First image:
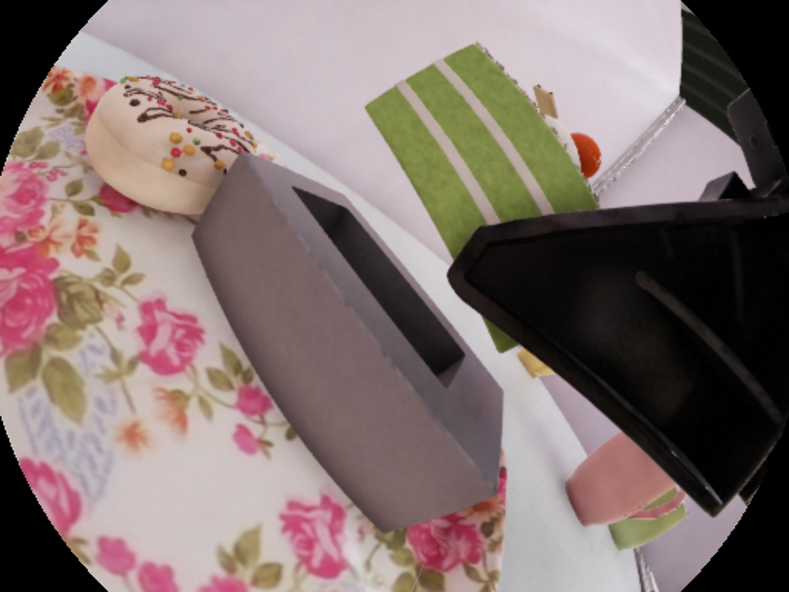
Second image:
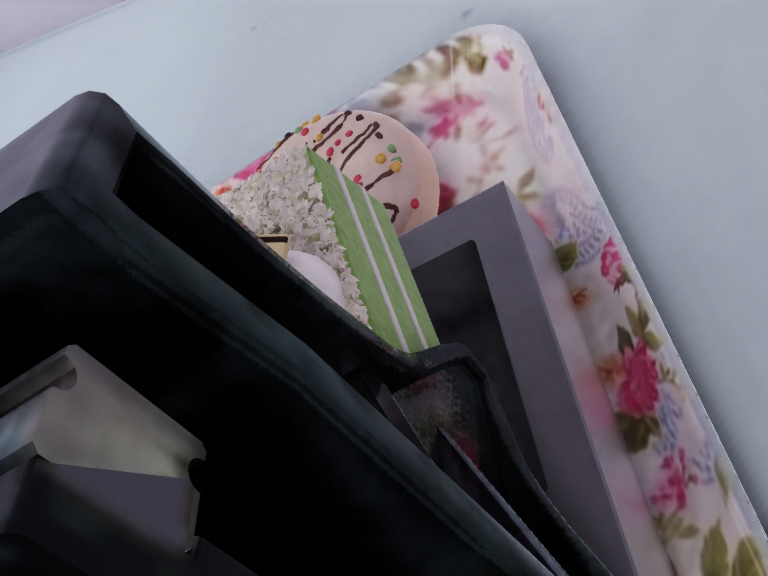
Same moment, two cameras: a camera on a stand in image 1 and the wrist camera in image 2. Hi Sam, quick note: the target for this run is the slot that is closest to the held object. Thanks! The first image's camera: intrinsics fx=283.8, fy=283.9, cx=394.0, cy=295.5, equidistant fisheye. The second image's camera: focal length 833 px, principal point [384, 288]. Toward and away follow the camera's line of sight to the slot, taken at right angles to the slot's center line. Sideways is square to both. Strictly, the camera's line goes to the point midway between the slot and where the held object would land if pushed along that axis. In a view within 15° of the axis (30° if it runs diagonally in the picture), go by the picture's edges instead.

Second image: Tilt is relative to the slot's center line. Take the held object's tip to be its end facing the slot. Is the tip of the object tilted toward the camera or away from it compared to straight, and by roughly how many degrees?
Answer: Away from the camera, 11.7°
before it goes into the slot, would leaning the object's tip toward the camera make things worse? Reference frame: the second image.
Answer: no
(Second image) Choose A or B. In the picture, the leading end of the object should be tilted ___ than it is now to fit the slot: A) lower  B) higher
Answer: A
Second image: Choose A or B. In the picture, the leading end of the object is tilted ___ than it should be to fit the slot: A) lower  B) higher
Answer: B
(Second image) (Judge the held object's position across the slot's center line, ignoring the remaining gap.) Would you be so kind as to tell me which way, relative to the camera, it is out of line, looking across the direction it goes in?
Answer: Away from the camera
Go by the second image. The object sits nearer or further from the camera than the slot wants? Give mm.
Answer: Further, 1.5 mm.
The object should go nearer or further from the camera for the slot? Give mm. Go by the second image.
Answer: Nearer, 1.5 mm.
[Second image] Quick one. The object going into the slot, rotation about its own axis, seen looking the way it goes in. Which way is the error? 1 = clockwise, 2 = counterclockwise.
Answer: 2
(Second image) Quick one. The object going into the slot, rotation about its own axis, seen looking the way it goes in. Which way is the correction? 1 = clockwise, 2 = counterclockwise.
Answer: 1
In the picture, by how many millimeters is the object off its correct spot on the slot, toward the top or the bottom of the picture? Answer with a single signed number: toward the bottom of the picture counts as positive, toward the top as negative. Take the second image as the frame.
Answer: +5.5 mm
